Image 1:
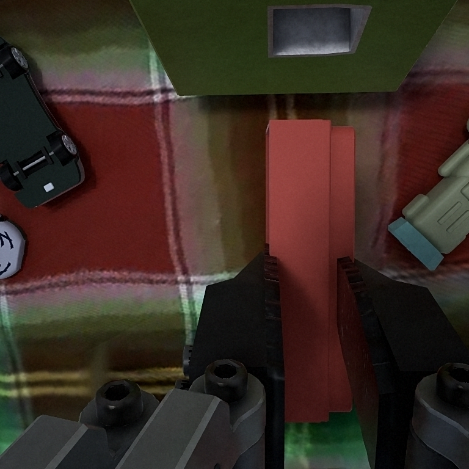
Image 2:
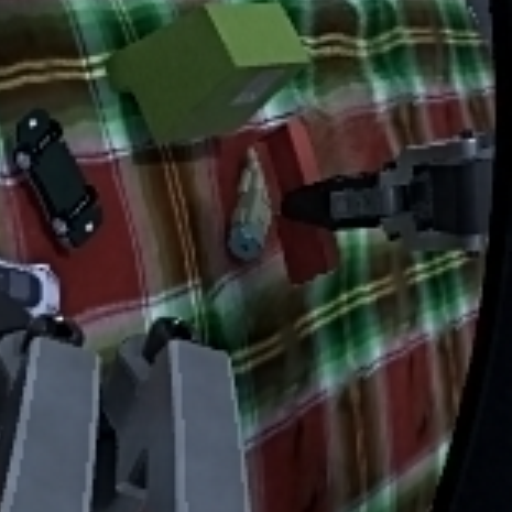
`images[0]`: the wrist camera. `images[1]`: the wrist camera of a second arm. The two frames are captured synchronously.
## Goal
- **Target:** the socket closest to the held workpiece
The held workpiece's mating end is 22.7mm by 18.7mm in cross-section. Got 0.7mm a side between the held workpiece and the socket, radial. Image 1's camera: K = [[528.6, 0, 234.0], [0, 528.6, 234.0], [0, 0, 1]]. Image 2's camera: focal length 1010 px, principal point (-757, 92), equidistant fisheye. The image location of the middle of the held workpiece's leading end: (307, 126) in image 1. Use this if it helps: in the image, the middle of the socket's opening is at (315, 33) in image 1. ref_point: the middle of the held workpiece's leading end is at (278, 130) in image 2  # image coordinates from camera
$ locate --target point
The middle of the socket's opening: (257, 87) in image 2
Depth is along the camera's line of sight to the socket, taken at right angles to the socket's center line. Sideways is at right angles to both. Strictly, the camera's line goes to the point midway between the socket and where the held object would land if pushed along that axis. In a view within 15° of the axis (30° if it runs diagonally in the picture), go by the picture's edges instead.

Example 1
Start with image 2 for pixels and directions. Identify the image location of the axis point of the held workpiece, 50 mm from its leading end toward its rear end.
(309, 239)

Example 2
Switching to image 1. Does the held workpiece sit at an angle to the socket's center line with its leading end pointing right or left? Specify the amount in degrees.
Right, 1 degree

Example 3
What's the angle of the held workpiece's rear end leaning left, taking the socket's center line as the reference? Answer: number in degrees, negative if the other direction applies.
+1

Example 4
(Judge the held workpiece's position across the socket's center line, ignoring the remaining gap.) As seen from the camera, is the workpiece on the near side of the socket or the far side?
near

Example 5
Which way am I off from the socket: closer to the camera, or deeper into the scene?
Closer to the camera.

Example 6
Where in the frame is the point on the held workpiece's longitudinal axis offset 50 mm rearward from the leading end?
(305, 335)

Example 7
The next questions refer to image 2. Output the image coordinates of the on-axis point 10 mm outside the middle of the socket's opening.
(267, 106)

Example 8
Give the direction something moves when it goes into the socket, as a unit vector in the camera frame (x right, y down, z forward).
[-0.03, -0.83, 0.55]

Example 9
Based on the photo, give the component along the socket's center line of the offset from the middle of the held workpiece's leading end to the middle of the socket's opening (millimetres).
23 mm

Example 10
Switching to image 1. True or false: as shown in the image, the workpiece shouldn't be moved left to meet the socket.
True

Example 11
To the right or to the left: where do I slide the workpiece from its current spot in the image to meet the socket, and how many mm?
To the right, 2 mm

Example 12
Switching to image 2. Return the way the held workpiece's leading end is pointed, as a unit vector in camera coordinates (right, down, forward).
[-0.03, -0.91, 0.41]

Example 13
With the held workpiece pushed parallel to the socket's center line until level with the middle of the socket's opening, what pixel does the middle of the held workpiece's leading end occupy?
(257, 85)

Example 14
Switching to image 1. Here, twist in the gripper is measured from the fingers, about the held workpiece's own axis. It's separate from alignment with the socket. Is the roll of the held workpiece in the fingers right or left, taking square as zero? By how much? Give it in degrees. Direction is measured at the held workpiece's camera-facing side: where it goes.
Right, 2 degrees

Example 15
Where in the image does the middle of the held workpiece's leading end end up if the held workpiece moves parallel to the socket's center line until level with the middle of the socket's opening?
(306, 30)

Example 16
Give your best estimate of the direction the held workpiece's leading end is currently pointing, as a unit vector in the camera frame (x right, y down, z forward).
[0.00, -1.00, -0.08]

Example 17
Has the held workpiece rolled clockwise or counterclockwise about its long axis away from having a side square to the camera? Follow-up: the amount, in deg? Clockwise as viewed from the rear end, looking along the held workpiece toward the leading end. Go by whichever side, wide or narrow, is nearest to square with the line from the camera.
Clockwise, 7 degrees

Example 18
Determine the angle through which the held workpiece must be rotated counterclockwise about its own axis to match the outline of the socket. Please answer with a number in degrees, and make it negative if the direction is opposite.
+3

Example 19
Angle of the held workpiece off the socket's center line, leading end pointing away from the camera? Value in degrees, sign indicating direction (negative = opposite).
-9

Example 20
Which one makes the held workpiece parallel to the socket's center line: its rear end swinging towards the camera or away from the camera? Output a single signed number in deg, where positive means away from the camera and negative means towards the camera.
-9

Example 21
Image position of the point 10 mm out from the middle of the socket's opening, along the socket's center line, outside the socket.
(315, 73)
